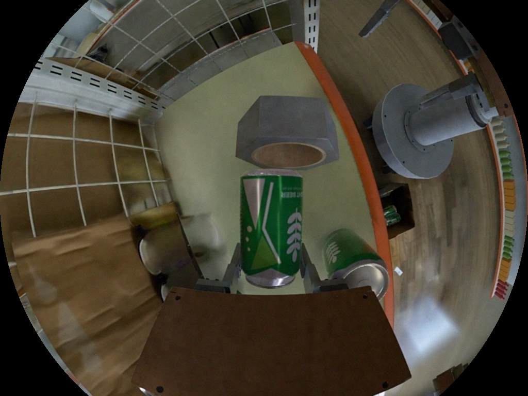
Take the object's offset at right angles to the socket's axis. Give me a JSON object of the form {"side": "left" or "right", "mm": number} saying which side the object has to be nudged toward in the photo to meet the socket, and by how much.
{"side": "right", "mm": 16.6}
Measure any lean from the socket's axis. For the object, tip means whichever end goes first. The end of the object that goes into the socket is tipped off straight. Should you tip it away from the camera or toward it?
away
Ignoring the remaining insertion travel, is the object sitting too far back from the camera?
Yes.
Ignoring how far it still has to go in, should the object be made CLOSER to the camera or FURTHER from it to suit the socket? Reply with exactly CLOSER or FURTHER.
CLOSER
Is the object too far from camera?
Yes
